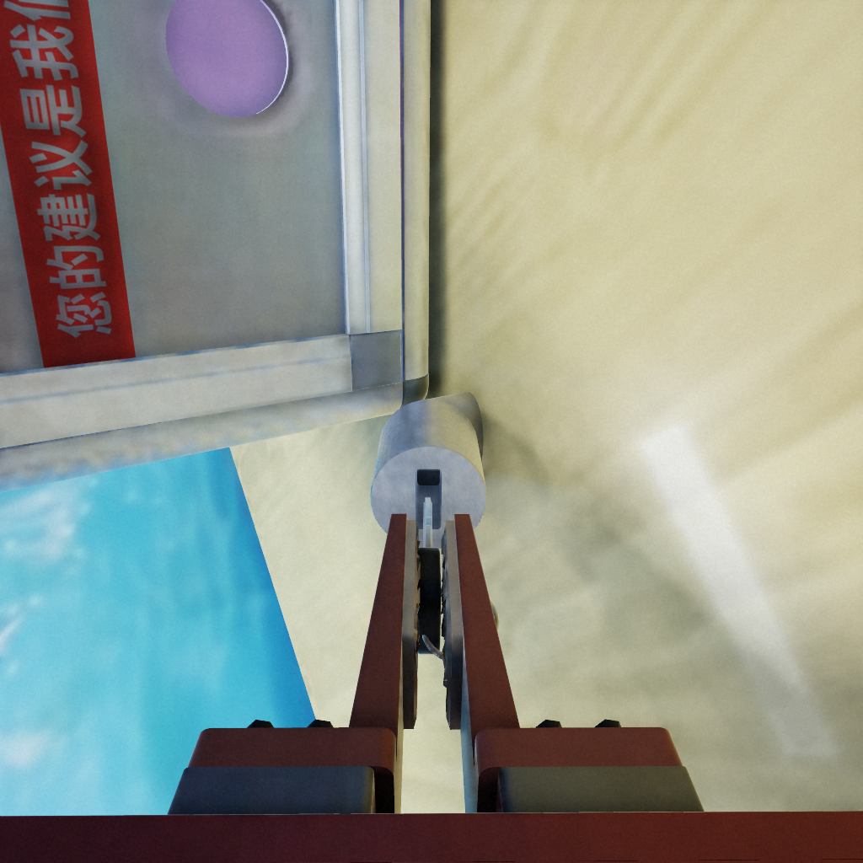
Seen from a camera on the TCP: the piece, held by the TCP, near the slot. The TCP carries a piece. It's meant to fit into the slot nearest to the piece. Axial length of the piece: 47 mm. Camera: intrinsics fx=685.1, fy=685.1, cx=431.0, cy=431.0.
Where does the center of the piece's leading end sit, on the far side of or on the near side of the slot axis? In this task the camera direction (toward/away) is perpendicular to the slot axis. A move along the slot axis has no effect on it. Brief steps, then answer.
Leading end at (427, 498), slot at (428, 499)
Gap along the axis ≈ 0.3 mm
Pushed straight in, it lands at (427, 497)
Its miss has a component of 2.1 px to the near side
Scale that way ≈ 3.44 px/mm
Offset = 2.1 / 3.44 = 0.6 mm
Final answer: Near side
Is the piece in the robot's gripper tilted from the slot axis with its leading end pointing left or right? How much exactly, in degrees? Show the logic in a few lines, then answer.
Leading end at (427, 498)
30 mm back along its center line: (428, 583)
If it were straight, that would be at (427, 559)
The difference has a component of 0.8 px right
At about 4.51 px/mm, that's 0.8 / 4.51 = 0.2 mm
Its tail end leans asin(0.2 / 30) = 0° that way
Final answer: 0°
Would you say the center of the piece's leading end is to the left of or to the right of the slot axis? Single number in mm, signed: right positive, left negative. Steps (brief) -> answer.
Leading end at (427, 498), slot at (428, 499)
Gap along the axis ≈ 0.3 mm
Pushed straight in, it lands at (427, 497)
Its miss has a component of 0.8 px left
Scale that way ≈ 3.83 px/mm
Offset = 0.8 / 3.83 = 0.2 mm
Final answer: -0.2
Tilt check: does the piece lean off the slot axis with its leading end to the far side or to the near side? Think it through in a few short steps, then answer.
Leading end at (427, 498)
30 mm back along its center line: (428, 583)
If it were straight, that would be at (427, 559)
The difference has a component of 25.2 px to the far side
At about 3.88 px/mm, that's 25.2 / 3.88 = 6.5 mm
Its tail end leans asin(6.5 / 30) = 13° that way, so its leading end points to the near side
Final answer: Near side
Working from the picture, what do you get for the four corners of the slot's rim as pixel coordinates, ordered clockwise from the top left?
(415, 469), (441, 469), (441, 529), (415, 529)
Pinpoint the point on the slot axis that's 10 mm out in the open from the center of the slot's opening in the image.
(428, 518)
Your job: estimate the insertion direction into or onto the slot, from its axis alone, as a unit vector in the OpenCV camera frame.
[0.00, -0.36, 0.93]
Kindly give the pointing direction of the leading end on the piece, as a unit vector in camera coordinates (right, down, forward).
[-0.01, -0.55, 0.83]
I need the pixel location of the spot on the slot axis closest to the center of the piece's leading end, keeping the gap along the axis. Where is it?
(428, 500)
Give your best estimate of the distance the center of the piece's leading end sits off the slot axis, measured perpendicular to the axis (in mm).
0.7
